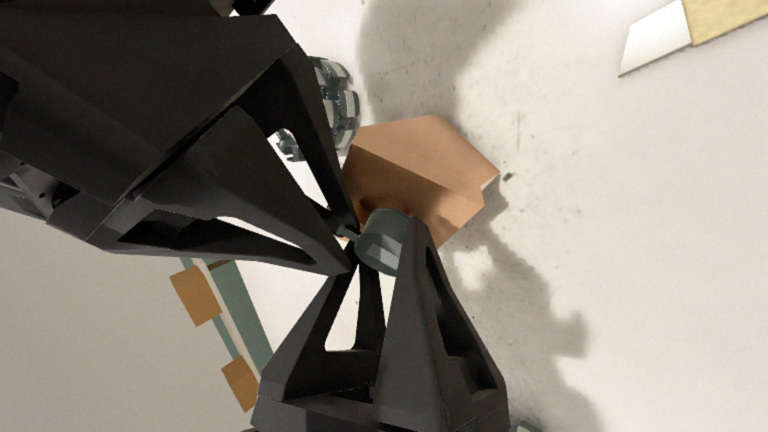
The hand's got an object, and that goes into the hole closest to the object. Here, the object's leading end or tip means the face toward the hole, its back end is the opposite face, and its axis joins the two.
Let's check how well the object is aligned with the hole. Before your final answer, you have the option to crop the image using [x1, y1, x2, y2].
[300, 170, 470, 340]
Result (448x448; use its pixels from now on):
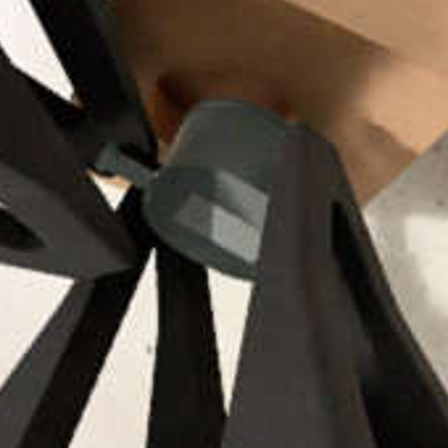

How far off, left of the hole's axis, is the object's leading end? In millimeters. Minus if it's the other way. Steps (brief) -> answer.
Leading end at x=250, y=156, hole at x=219, y=120
Gap along the axis ≈ 8.2 mm
Pushed straight in, it lands at x=254, y=129
Its miss has a component of 36.1 px right
Scale that way ≈ 4.5 px/mm
Offset = 36.1 / 4.5 = 8.0 mm
Answer: -8.0

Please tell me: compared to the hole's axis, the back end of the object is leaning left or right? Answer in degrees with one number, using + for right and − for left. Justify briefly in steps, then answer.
Leading end at x=250, y=156
20 mm back along its center line: x=224, y=227
If it were straight, that would be at x=240, y=234
The difference has a component of 17.1 px left
At about 5.23 px/mm, that's 17.1 / 5.23 = 3.3 mm
Its back end leans asin(3.3 / 20) = 9° that way, so its leading end points right
Answer: -9

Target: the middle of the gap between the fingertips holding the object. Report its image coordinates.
x=234, y=153

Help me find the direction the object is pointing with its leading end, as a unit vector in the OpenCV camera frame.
[0.29, -0.64, 0.71]

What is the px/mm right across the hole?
4.5

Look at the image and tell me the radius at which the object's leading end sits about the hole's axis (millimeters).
8.1 mm
